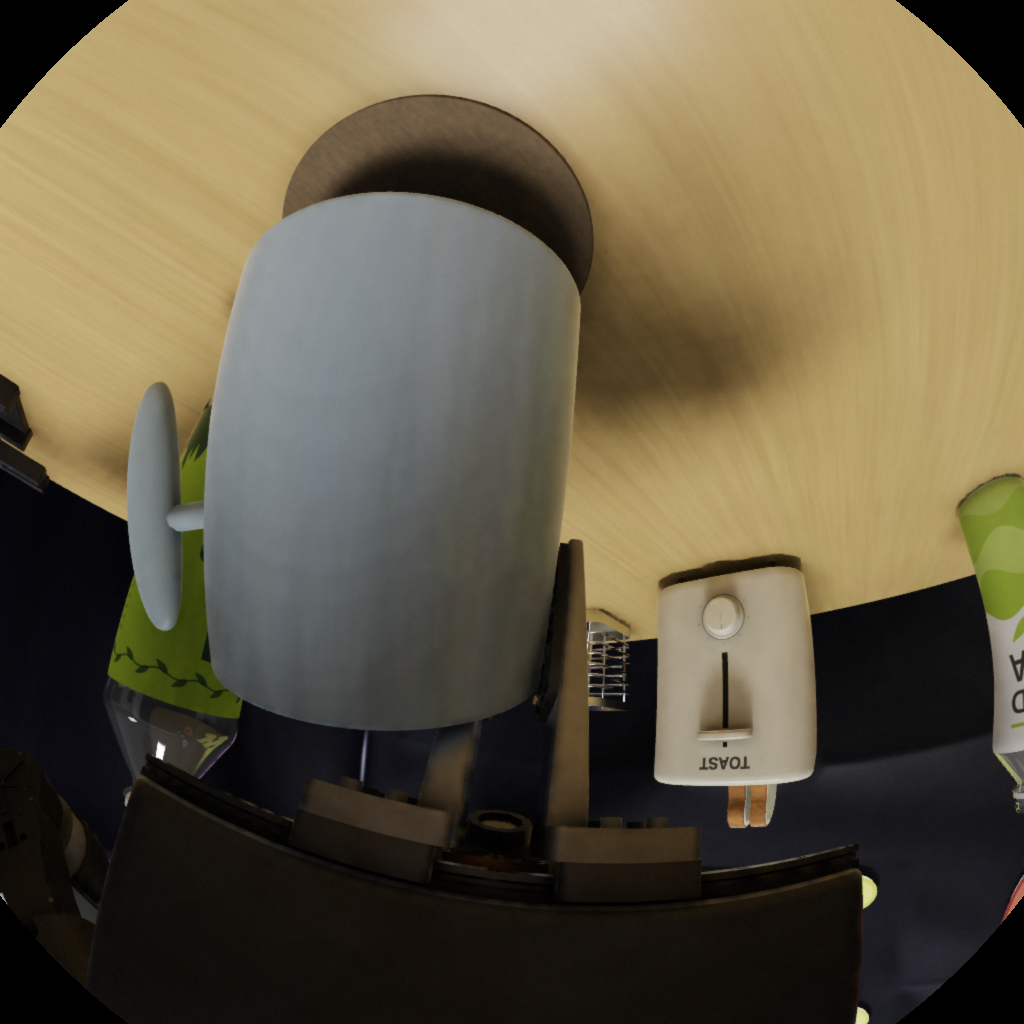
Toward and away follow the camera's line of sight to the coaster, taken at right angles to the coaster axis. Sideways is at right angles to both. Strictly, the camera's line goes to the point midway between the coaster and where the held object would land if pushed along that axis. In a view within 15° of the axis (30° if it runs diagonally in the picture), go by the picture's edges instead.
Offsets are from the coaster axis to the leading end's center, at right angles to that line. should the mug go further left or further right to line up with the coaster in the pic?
further left
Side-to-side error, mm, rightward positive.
2.1 mm
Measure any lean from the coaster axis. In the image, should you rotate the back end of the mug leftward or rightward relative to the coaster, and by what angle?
Leftward, 13°
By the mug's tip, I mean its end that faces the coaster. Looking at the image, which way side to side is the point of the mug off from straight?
Left
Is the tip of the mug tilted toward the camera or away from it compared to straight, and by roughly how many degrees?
Toward the camera, 19°
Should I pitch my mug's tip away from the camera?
Yes.
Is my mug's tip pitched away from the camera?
No.
